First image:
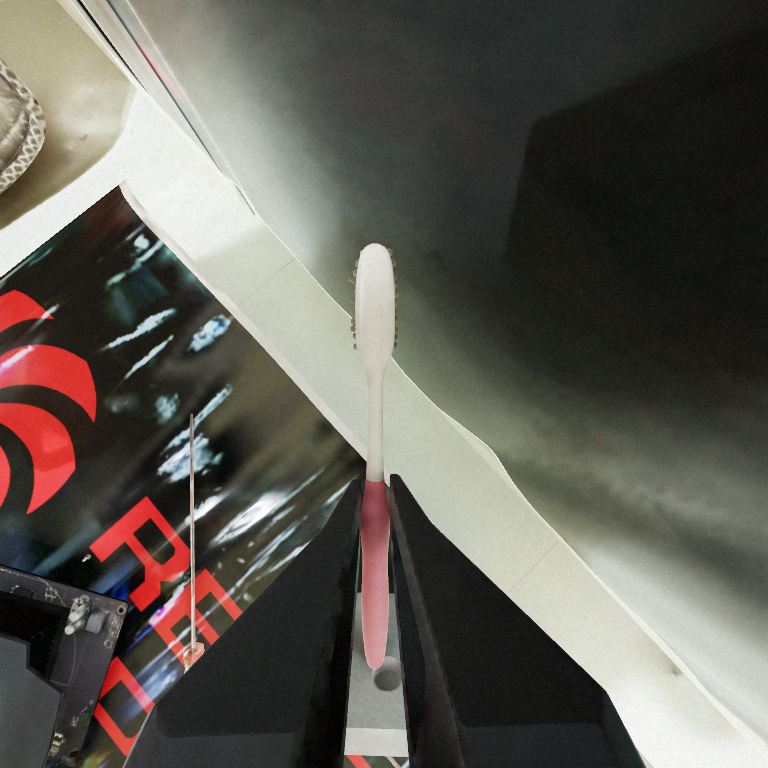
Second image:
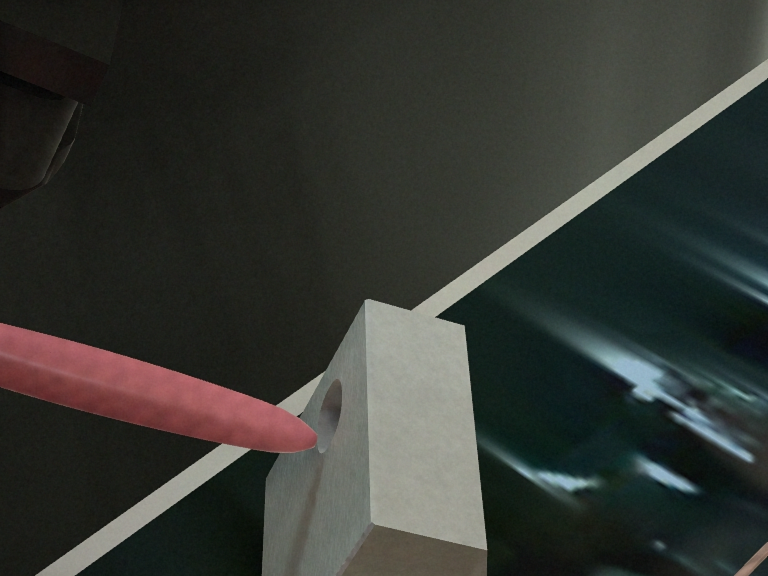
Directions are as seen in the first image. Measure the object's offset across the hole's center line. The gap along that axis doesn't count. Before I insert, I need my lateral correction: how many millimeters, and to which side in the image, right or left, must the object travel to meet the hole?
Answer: 5.9 mm, right

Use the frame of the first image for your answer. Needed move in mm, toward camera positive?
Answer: 1.4 mm

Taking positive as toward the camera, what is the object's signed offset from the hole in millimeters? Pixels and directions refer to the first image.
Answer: -1.4 mm
